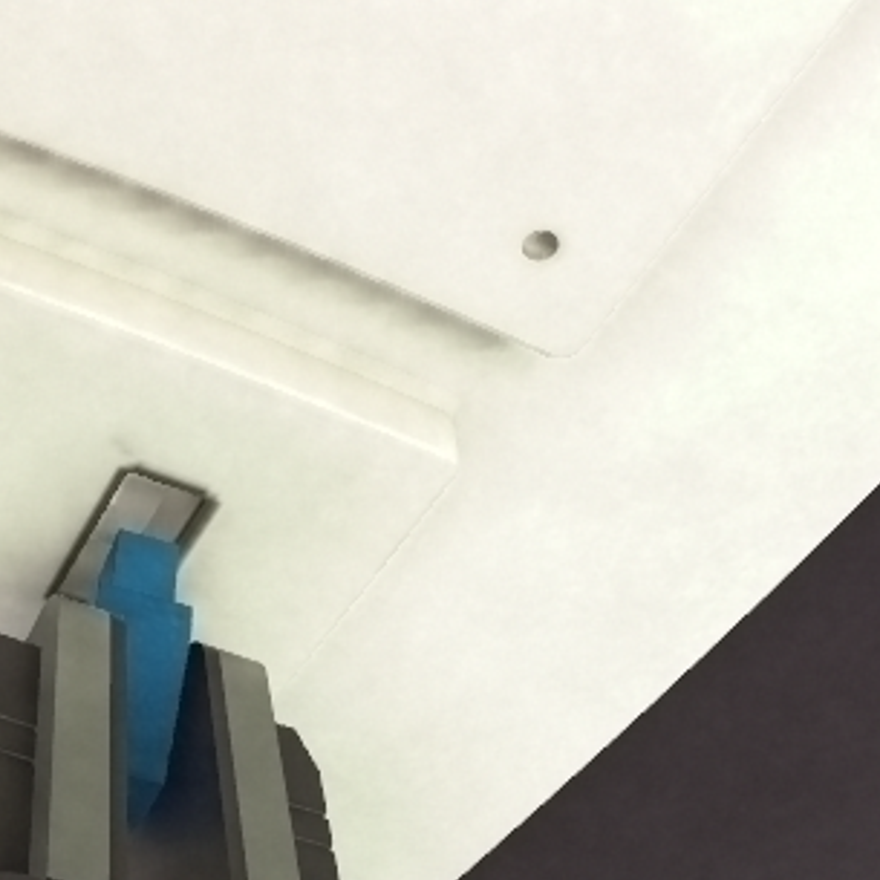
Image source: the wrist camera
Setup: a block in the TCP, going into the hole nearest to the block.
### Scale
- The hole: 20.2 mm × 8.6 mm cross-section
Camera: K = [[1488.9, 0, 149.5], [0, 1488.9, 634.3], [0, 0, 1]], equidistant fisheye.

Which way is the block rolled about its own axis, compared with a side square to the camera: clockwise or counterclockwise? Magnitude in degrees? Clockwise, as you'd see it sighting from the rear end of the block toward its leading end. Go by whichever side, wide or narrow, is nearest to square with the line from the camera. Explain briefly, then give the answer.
Across its leading end, its midline runs from [95, 583] to [154, 597]
Square to the camera, that would run from [94, 587] to [156, 593]
So it's rolled about 12° clockwise
Final answer: 12° clockwise
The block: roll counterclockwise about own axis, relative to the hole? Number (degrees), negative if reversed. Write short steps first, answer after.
Across its leading end, its midline runs from [95, 583] to [154, 597]
Matched to the hole, that would run from [96, 580] to [153, 600]
So it's rolled about 7° counterclockwise
Final answer: 7
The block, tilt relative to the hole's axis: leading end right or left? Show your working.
Leading end at [125, 590]
10 mm back along its center line: [116, 666]
If it were straight, that would be at [121, 663]
The difference has a component of 4.4 px left
At about 10.07 px/mm, that's 4.4 / 10.07 = 0.4 mm
Its rear end leans asin(0.4 / 10) = 2° that way, so its leading end points right
Final answer: right
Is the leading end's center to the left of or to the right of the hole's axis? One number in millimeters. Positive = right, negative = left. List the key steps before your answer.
Leading end at [125, 590], hole at [127, 551]
Gap along the axis ≈ 3.5 mm
Pushed straight in, it lands at [126, 566]
Its miss has a component of 0.2 px left
Scale that way ≈ 9.55 px/mm
Offset = 0.2 / 9.55 = 0.0 mm
Final answer: 0.0
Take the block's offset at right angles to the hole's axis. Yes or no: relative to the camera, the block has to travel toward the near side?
Yes
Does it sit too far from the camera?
Yes.
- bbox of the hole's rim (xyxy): [54, 472, 206, 622]
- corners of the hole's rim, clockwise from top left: [128, 472], [206, 499], [126, 622], [54, 599]
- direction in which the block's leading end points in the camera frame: [0.07, -0.77, 0.63]
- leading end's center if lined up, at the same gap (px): [126, 575]
